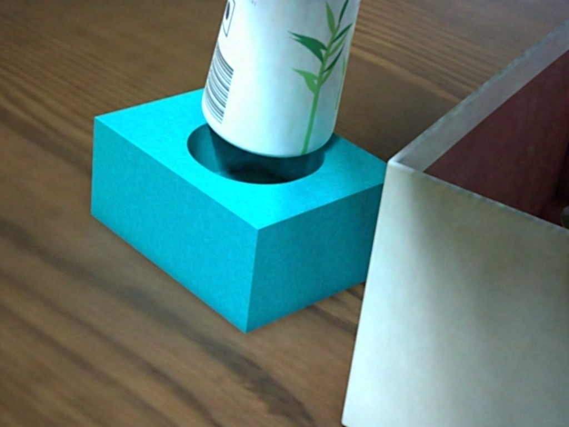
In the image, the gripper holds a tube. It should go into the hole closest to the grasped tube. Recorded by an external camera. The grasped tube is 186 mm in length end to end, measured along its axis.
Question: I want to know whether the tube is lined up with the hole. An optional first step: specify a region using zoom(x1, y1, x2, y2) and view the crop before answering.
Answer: zoom(110, 0, 400, 290)
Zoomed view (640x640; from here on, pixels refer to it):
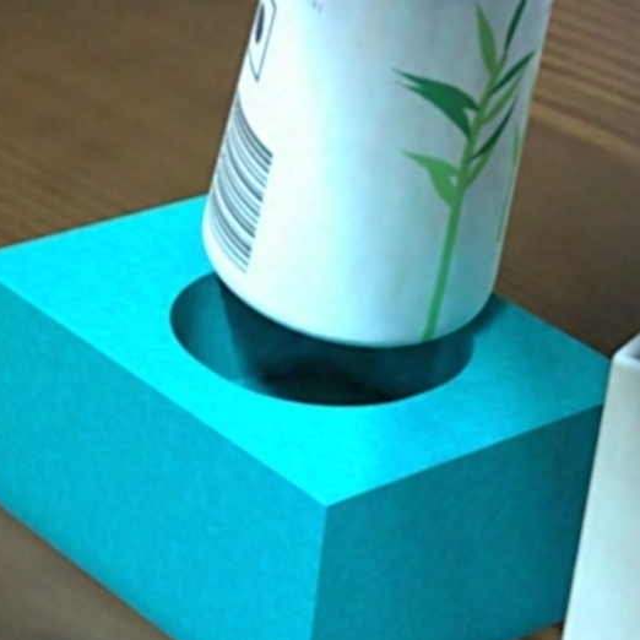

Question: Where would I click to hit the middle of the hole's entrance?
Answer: [322, 327]

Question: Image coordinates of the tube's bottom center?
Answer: [347, 257]

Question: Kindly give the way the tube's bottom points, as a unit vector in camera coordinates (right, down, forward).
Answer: [-0.19, 0.74, 0.64]

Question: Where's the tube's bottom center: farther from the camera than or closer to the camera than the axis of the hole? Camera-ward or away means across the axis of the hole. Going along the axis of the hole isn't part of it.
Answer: farther

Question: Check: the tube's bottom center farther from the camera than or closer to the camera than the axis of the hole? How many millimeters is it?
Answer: farther, 11.4 mm

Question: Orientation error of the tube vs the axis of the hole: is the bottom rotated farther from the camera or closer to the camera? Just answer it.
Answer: farther

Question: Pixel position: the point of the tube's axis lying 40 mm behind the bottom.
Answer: [395, 52]

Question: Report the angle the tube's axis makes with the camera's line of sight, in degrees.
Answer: 55°

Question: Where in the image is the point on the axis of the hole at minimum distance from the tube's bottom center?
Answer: [327, 286]

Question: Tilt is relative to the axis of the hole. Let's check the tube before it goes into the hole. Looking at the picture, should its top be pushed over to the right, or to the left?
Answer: Left

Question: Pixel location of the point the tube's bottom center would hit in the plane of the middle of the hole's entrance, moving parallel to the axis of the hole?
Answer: [343, 298]
